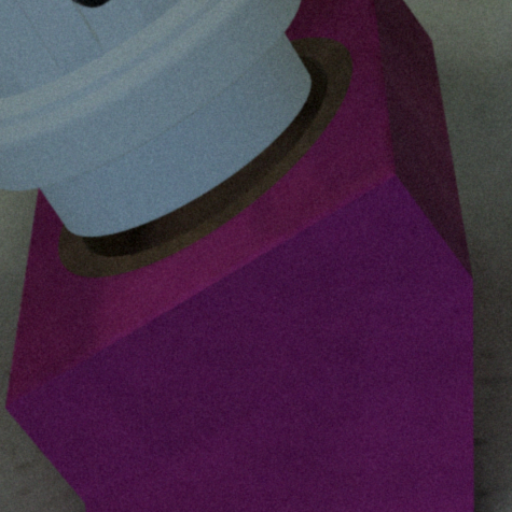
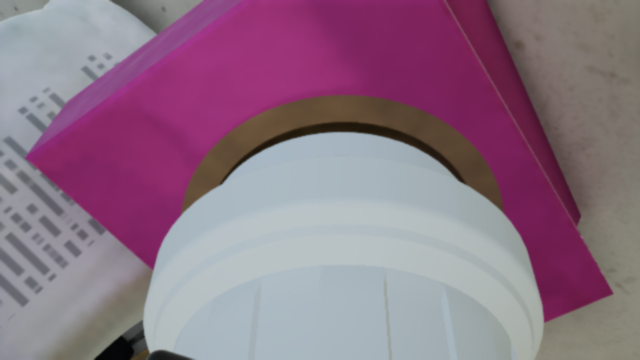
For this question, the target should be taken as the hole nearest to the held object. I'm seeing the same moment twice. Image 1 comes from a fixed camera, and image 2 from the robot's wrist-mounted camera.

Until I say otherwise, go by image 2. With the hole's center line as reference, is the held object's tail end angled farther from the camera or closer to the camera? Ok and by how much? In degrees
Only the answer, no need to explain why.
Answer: farther, 5°
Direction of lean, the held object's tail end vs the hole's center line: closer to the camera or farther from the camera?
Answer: farther
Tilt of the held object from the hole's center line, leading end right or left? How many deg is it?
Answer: right, 1°
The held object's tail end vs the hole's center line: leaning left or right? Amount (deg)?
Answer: left, 1°
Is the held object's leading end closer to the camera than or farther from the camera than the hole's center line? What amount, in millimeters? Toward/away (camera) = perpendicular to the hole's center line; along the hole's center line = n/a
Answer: closer, 3.0 mm
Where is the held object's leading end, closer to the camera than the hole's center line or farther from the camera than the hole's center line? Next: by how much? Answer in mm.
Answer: closer, 3.0 mm
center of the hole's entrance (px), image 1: (203, 153)
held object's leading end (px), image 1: (187, 149)
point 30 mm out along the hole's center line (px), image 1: (117, 42)
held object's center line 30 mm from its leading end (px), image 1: (109, 28)
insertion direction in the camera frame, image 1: [0.57, 0.75, 0.33]
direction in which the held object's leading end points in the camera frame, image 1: [0.51, 0.81, 0.28]
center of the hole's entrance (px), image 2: (341, 239)
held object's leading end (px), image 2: (340, 239)
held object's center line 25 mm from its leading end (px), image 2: (341, 335)
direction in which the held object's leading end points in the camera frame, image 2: [0.02, -0.64, 0.77]
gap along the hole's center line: 3.6 mm
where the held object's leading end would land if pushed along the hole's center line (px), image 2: (340, 229)
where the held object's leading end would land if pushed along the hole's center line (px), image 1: (197, 163)
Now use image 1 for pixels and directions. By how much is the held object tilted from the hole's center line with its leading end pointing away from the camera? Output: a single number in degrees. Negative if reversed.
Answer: -3
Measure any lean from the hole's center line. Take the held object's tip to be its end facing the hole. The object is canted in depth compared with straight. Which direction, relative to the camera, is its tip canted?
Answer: Toward the camera
